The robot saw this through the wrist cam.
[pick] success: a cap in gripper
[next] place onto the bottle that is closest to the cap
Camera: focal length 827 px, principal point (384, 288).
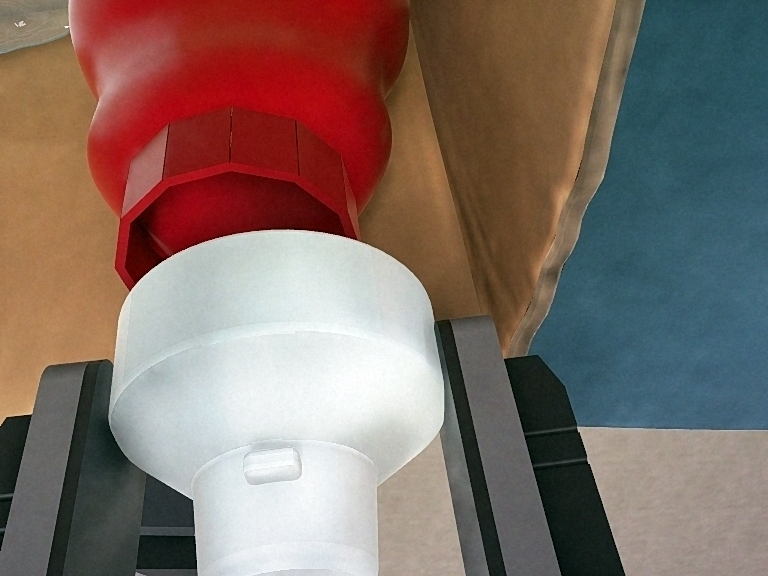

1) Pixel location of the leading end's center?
(279, 331)
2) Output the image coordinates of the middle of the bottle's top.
(240, 262)
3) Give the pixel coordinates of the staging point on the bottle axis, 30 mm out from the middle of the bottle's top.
(238, 432)
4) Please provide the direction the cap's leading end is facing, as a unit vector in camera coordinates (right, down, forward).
[-0.11, -0.78, 0.61]
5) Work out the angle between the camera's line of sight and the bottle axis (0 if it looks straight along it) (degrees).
43
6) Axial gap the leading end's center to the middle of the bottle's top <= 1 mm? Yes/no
No
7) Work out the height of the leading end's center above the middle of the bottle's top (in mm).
14.0
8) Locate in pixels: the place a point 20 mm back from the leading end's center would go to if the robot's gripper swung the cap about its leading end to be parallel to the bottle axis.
(283, 457)
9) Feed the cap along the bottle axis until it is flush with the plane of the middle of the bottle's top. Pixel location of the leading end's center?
(277, 260)
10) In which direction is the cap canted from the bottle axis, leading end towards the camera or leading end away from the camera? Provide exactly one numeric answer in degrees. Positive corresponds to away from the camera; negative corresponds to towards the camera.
-7
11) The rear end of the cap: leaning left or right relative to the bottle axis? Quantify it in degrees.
1° right
